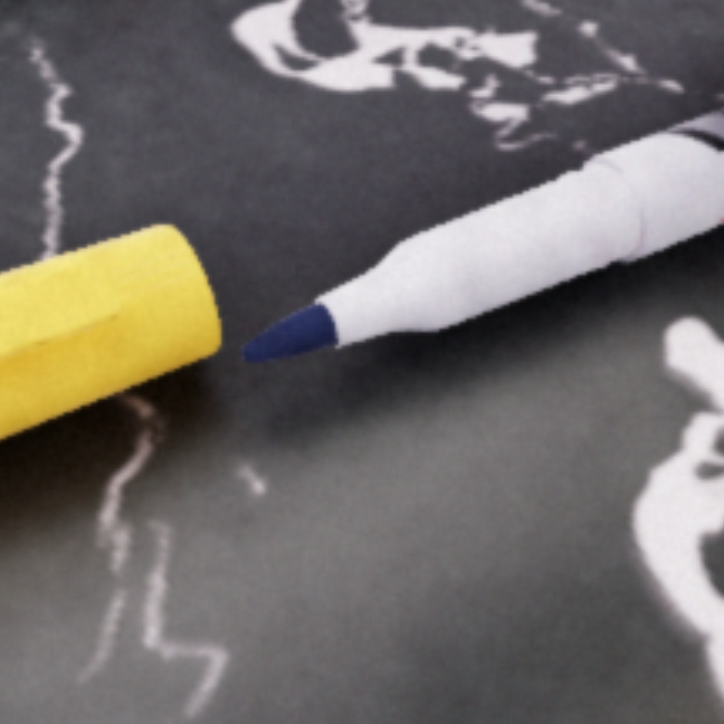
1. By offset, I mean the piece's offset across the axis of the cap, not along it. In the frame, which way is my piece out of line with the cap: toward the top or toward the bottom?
bottom
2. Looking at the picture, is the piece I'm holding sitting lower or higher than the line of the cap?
lower
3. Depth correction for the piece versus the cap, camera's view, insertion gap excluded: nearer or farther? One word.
farther
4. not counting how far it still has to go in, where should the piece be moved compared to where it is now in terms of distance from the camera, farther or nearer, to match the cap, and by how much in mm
farther, 4.8 mm
